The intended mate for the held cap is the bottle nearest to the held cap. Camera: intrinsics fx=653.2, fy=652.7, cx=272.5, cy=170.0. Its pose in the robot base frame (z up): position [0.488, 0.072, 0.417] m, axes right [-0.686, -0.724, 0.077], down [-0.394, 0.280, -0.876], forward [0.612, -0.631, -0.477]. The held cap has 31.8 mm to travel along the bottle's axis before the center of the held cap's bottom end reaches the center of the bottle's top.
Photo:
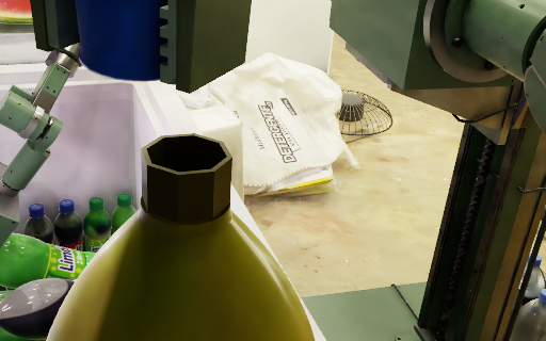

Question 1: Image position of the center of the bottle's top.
[187, 152]

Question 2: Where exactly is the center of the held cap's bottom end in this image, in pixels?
[147, 51]

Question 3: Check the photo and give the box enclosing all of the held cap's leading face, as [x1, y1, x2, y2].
[78, 25, 213, 81]

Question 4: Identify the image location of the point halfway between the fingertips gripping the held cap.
[141, 52]

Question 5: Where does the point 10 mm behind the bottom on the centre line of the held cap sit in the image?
[143, 11]

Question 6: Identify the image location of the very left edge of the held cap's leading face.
[78, 52]

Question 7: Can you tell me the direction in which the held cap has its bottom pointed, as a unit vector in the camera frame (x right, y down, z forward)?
[-0.04, 0.82, 0.57]

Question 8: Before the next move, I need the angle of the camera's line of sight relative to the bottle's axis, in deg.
63

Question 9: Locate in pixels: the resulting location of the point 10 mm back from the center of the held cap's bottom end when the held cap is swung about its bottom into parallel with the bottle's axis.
[146, 9]

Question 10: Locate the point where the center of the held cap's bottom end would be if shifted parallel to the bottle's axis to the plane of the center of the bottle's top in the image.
[148, 168]

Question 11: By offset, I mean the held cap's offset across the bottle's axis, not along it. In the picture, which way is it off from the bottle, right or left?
left

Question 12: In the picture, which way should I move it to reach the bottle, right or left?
right

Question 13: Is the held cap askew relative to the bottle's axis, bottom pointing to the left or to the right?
Right

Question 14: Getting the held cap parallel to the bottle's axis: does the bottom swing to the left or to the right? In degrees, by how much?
3° left

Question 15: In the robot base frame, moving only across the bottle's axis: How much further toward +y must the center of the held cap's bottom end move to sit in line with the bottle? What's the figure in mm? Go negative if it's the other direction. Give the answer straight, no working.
-13

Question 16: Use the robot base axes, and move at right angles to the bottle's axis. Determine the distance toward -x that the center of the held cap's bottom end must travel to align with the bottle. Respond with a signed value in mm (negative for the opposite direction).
-1

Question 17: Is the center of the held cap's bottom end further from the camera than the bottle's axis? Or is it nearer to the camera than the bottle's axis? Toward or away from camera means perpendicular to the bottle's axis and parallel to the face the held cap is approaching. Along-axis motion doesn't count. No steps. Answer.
Nearer

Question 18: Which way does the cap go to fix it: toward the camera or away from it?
Away from the camera, 9 mm.

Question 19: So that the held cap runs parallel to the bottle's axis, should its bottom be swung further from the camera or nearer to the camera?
Nearer

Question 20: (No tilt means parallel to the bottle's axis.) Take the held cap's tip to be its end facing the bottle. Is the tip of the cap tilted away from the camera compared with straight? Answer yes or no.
yes

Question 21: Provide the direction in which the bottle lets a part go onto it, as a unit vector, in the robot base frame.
[0.00, 0.00, -1.00]

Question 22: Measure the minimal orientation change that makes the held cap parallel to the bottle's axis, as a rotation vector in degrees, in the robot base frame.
[6, 3, 0]
